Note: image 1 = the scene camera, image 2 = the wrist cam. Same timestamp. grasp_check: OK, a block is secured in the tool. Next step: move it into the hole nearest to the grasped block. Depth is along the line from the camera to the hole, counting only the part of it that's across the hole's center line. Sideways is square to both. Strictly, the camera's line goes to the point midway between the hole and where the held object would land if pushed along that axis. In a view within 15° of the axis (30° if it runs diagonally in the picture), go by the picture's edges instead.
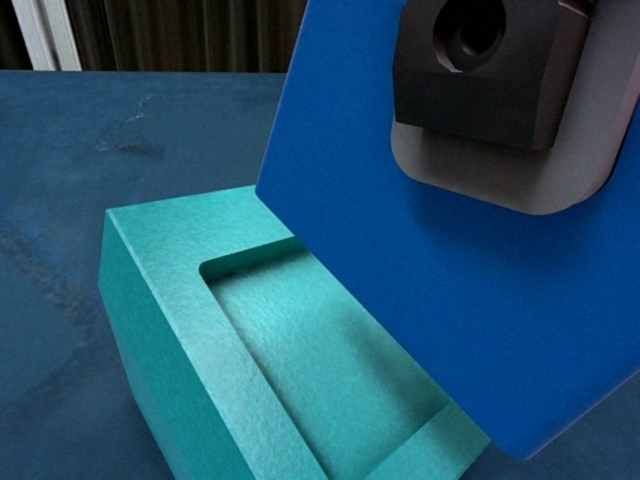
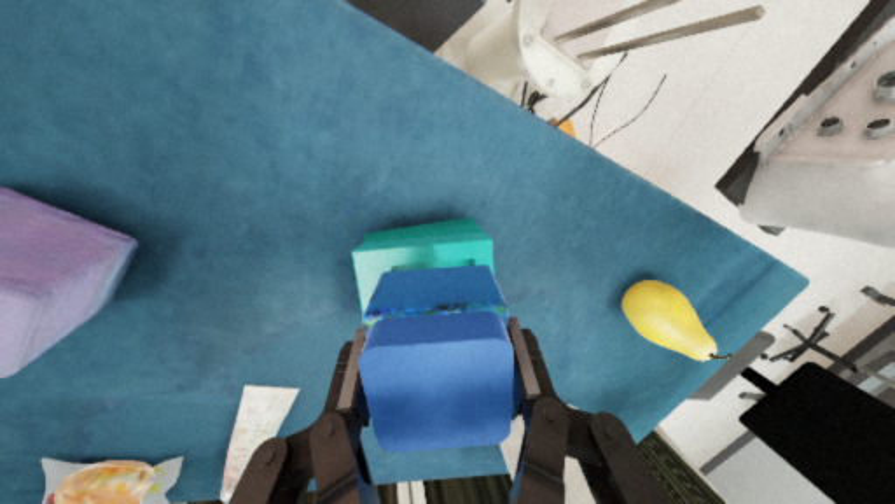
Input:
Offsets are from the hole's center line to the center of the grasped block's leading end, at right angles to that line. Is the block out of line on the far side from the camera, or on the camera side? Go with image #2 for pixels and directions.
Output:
On the camera side, 9.3 mm.

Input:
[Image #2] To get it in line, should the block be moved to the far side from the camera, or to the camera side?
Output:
To the far side from the camera, 9.3 mm.

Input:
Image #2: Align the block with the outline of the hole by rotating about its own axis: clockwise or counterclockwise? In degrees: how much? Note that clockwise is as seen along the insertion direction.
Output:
0.8° counterclockwise

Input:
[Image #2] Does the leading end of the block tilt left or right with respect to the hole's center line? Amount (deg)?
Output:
0.7° right

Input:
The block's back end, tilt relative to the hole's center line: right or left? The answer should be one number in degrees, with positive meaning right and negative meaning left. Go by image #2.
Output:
-0.7

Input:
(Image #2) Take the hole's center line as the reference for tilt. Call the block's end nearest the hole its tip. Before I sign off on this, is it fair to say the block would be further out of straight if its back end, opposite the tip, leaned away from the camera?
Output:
Yes

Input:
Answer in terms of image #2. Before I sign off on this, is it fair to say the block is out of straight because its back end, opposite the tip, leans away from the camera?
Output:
Yes

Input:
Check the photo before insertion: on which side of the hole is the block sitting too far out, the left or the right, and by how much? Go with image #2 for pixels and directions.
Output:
The right, 1.2 mm

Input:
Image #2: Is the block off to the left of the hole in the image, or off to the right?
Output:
It's off to the right.
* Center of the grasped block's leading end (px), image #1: [454, 255]
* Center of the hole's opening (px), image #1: [351, 319]
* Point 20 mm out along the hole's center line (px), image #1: [385, 277]
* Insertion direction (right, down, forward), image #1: [-0.39, 0.66, 0.64]
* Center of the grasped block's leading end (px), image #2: [439, 314]
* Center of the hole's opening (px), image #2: [437, 302]
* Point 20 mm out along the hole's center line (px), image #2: [437, 313]
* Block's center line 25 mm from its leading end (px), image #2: [439, 341]
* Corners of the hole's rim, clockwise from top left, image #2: [390, 266], [476, 258], [480, 335], [400, 343]
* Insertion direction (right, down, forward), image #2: [-0.05, -0.23, 0.97]
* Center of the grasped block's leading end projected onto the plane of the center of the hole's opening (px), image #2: [438, 290]
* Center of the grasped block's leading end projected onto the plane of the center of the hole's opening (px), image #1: [367, 348]
